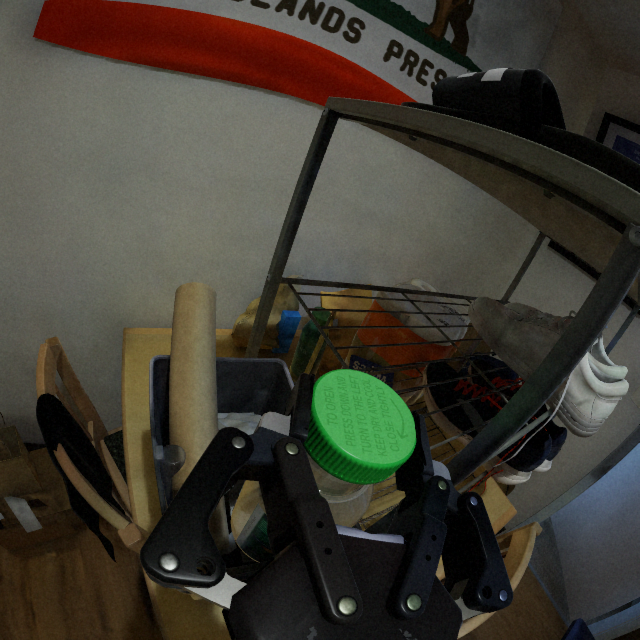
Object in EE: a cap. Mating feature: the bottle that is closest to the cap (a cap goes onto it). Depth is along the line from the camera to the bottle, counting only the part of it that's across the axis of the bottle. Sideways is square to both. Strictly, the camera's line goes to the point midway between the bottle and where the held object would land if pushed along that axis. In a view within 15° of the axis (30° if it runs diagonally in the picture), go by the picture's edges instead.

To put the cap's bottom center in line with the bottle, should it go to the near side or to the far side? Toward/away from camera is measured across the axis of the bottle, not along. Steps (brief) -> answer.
Bottom at [351, 432], bottle at [342, 442]
Gap along the axis ≈ 13.3 mm
Pushed straight on, it lands at [341, 445]
Its miss has a component of 3.1 px to the near side
Scale that way ≈ 1.4 px/mm
Offset = 3.1 / 1.4 = 2.2 mm
Answer: far side

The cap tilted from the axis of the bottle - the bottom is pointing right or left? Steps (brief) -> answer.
Bottom at [351, 432]
10 mm back along its center line: [361, 421]
If it were straight, that would be at [360, 420]
The difference has a component of 1.4 px right
At about 2.05 px/mm, that's 1.4 / 2.05 = 0.7 mm
Its top leans asin(0.7 / 10) = 4° that way, so its bottom points left
Answer: left

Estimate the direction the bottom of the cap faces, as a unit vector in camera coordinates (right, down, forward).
[-0.40, 0.75, 0.52]

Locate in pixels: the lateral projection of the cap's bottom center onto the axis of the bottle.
[352, 428]
